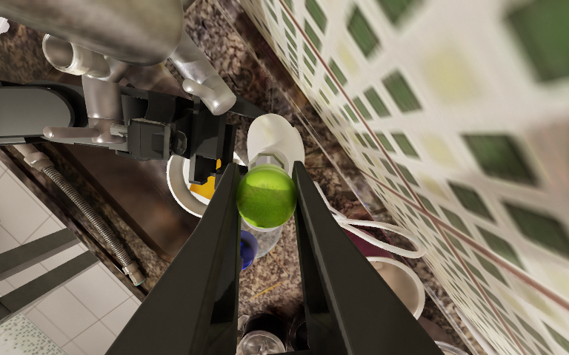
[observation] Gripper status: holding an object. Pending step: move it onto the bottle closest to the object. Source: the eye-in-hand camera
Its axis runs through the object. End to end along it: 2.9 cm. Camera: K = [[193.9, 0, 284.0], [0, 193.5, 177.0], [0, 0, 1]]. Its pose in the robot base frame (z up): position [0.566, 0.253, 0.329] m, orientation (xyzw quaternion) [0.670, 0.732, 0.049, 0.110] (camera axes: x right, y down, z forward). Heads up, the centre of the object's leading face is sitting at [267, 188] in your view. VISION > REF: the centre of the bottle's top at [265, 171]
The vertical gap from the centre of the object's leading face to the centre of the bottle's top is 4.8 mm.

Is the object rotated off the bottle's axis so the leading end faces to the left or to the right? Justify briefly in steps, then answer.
Leading end at [267, 188]
20 mm back along its center line: [267, 197]
If it were straight, that would be at [258, 201]
The difference has a component of 8.4 px to the right
At about 2.32 px/mm, that's 8.4 / 2.32 = 3.6 mm
Its tail end leans asin(3.6 / 20) = 10° that way, so its leading end points to the left
Final answer: Left
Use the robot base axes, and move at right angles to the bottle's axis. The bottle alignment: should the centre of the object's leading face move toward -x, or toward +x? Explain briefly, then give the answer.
Move to the right ≈ -1.4 mm, along [-0.08, 1.00, 0.00]
Move toward the bottom of the picture ≈ -8.0 mm, along [1.00, 0.08, 0.00]
x: -1.4 × -0.08 + -8.0 × 1.0 = -7.9 mm
Final answer: -x
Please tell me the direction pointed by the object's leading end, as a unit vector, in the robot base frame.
[0.08, -0.18, -0.98]
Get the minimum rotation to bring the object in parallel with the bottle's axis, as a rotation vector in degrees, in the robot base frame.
[10, 5, 0]
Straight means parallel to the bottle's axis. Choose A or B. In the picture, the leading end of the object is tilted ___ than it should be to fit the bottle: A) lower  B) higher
A
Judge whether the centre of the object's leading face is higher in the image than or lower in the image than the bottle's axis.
Lower
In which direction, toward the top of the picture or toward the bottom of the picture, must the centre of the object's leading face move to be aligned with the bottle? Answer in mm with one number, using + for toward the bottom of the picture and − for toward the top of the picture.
-8.0
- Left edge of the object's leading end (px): [241, 188]
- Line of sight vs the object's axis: 12 degrees
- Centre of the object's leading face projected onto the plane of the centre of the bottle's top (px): [268, 185]
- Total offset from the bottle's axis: 8.1 mm
